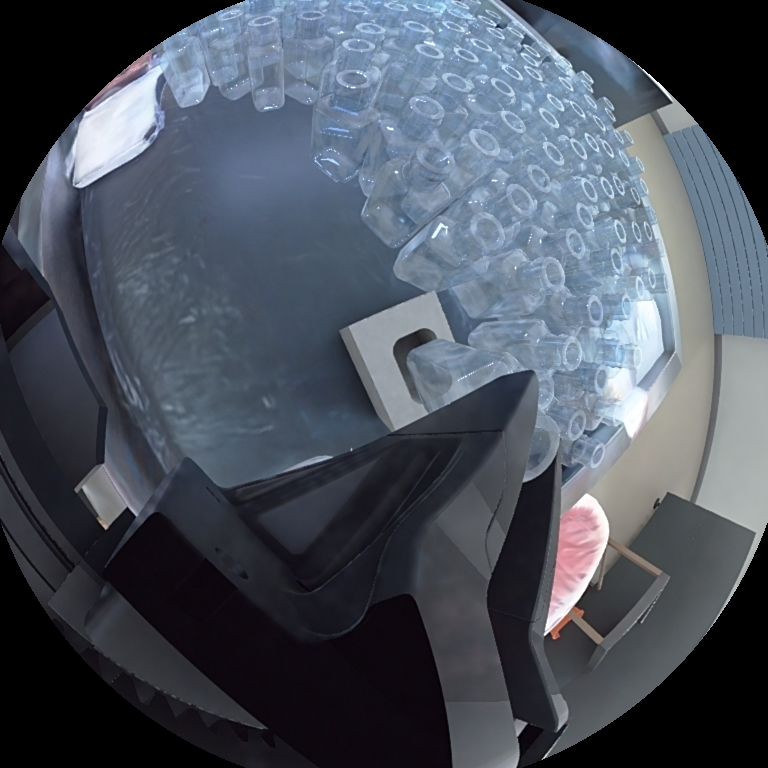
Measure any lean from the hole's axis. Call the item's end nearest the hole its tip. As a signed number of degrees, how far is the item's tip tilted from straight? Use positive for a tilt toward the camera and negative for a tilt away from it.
-6°
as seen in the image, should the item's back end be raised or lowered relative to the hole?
it should be raised.
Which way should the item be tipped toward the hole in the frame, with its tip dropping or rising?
dropping
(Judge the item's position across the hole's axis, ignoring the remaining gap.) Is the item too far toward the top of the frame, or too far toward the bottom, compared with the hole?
Too far toward the bottom
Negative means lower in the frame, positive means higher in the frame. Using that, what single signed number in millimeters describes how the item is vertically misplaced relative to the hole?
-2.9 mm
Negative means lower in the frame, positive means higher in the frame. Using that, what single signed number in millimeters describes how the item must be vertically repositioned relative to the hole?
+2.9 mm
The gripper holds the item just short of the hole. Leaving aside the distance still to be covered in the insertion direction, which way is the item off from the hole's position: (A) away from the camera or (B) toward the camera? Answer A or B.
A
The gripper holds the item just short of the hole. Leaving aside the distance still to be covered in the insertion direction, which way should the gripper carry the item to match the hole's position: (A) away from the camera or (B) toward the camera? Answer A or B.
B
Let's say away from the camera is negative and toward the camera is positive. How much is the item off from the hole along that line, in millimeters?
-5.1 mm
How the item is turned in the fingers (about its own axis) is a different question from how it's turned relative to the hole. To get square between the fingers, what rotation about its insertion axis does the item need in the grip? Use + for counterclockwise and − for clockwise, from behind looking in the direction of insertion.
10°
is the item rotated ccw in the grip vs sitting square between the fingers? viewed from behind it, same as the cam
no
